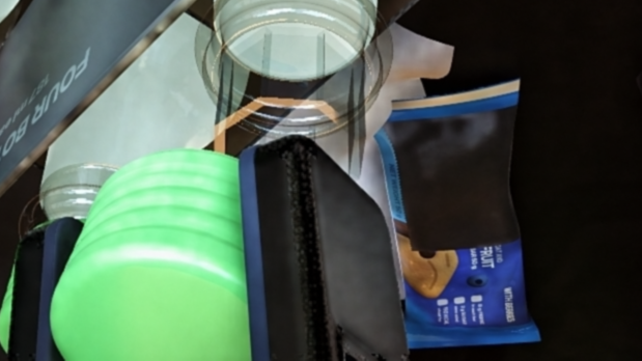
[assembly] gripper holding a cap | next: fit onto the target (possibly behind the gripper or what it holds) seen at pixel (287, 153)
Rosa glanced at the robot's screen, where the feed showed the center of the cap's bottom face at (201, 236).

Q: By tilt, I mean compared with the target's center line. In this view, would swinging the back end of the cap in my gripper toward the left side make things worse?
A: Yes
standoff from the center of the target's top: 19.1 mm

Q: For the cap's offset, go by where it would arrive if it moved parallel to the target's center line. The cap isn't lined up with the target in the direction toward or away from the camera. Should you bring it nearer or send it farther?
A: Farther

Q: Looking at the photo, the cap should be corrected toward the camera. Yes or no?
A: No
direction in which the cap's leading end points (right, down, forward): [0.25, -0.50, 0.83]
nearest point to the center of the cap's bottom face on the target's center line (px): (281, 272)
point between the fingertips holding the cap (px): (197, 220)

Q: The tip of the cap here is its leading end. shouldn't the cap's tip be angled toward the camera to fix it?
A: yes

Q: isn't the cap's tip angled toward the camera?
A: no
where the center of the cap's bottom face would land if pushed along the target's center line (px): (216, 119)
